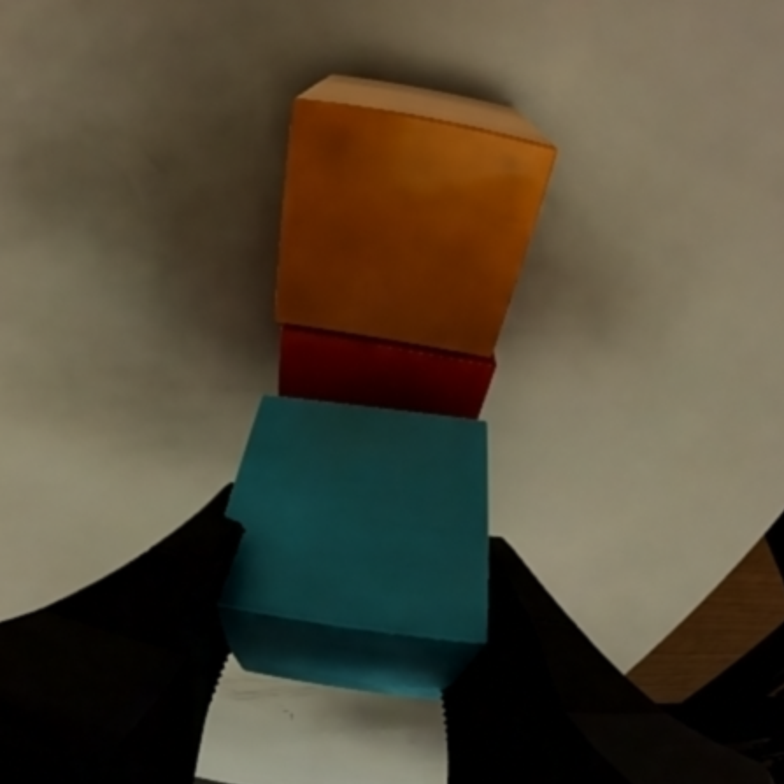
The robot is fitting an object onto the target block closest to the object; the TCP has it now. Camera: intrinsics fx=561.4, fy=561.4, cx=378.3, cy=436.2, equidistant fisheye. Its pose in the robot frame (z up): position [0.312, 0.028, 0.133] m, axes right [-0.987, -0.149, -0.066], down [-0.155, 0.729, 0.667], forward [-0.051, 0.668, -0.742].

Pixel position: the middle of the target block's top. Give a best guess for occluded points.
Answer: (374, 428)
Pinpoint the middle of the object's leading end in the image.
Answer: (368, 471)
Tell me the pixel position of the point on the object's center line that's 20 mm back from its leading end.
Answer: (355, 560)
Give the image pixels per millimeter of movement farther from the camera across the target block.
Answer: 3.7
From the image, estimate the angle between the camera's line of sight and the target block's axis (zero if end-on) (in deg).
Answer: 41
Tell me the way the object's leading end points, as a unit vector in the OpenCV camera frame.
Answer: [0.11, -0.78, 0.62]
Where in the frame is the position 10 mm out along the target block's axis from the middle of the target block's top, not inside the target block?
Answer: (370, 463)
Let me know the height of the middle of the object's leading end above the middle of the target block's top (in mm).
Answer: 5.8
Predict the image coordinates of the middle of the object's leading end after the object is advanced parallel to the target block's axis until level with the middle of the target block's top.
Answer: (370, 451)
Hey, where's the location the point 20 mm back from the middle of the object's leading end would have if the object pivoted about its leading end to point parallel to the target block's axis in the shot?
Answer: (359, 551)
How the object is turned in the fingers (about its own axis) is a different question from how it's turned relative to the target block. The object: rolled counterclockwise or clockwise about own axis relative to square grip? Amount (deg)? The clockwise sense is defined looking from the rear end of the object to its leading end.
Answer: 9° counterclockwise
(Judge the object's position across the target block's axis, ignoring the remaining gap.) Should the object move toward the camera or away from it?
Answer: toward
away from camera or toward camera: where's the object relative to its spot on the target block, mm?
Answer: away from camera, 6.3 mm
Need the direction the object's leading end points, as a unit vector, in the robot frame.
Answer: [-0.02, -0.17, -0.99]
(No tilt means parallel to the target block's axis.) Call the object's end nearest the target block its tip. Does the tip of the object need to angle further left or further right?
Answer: Further left
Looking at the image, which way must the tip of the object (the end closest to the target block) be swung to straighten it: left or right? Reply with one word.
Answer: left
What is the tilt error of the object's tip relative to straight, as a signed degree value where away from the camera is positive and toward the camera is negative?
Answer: -10°
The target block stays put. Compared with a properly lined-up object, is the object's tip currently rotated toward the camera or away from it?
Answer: The tip is rotated 10° toward the camera.
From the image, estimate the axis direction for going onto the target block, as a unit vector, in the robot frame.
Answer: [0.00, 0.00, -1.00]
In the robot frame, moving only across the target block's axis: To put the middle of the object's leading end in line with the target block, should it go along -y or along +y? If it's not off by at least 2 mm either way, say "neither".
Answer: -y
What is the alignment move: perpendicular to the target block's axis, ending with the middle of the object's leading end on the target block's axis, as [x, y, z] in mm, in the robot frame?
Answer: [0.1, -6.3, 0.0]
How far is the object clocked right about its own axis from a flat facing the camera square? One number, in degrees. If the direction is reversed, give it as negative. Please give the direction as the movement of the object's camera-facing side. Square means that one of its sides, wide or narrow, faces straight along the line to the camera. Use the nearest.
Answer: -2
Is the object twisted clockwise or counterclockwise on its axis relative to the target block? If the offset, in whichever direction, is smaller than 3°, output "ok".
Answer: counterclockwise
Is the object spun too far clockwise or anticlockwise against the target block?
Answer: anticlockwise
